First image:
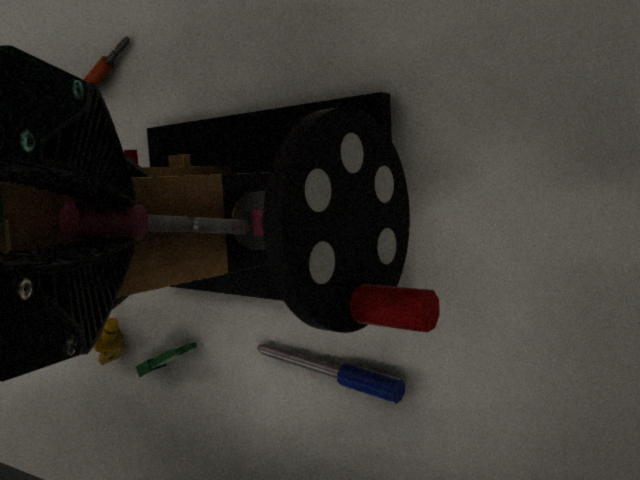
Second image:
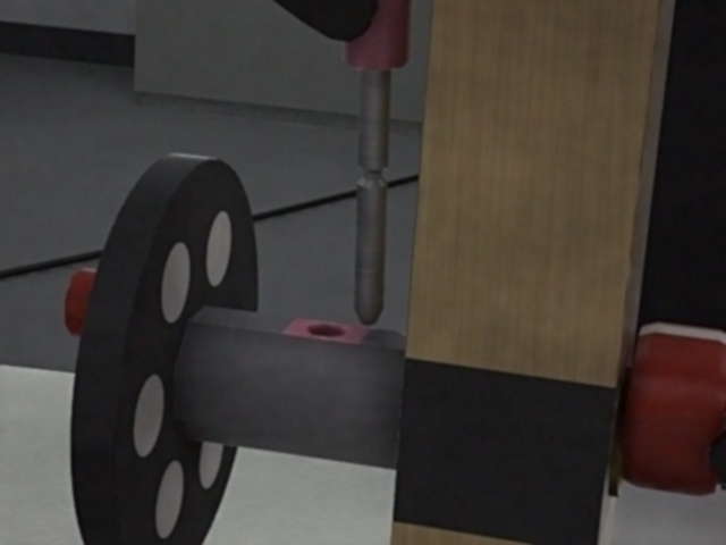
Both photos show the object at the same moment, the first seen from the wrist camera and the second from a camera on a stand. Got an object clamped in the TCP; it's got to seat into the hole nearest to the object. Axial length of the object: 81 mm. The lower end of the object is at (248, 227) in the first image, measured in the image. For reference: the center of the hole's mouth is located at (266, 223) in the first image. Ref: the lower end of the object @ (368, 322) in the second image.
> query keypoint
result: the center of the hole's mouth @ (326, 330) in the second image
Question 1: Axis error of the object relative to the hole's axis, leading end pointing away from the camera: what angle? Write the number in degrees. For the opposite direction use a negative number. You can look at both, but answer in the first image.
1
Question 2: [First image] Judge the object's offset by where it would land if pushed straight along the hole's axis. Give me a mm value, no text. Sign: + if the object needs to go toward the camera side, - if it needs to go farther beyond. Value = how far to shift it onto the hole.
8.4
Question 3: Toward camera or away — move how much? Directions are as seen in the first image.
8.4 mm toward the camera.
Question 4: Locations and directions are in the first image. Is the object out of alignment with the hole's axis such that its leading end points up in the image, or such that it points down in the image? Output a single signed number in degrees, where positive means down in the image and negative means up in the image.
7
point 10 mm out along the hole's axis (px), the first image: (249, 225)
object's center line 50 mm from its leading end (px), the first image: (150, 223)
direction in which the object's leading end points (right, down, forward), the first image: [0.61, 0.01, 0.79]
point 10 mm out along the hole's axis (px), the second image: (329, 284)
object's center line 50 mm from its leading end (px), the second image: (375, 87)
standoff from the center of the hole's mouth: 2.4 mm
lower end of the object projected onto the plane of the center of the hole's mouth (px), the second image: (367, 334)
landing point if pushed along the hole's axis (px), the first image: (252, 226)
